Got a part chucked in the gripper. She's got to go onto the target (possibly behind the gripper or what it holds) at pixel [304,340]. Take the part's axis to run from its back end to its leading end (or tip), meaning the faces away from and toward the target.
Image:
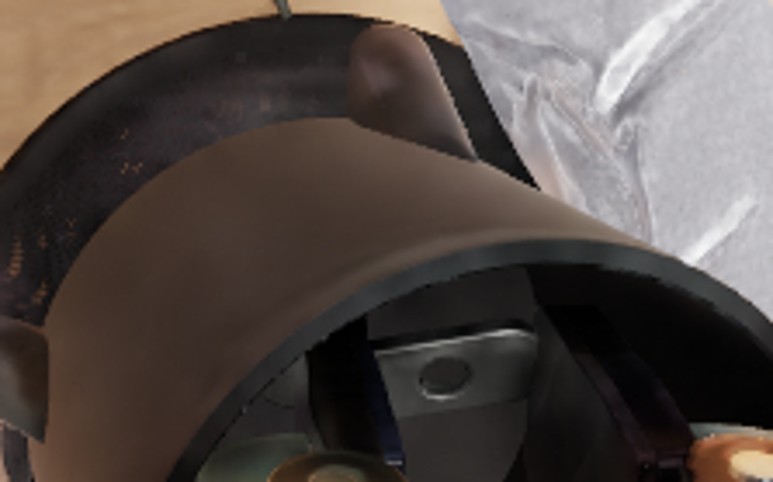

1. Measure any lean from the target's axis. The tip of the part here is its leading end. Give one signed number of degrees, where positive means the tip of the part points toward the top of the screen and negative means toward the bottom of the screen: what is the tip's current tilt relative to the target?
14
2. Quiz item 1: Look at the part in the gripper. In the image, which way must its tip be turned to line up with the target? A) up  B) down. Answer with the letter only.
B
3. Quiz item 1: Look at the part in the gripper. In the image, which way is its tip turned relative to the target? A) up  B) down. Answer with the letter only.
A
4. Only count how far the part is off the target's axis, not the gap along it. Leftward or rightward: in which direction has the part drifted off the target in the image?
Rightward
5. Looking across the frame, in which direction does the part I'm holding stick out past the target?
To the right.
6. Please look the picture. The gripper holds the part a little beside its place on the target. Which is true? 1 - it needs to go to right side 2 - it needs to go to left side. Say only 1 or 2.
2
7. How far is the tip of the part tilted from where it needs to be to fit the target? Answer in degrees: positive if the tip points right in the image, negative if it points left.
+12°
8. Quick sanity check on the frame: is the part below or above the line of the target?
Above
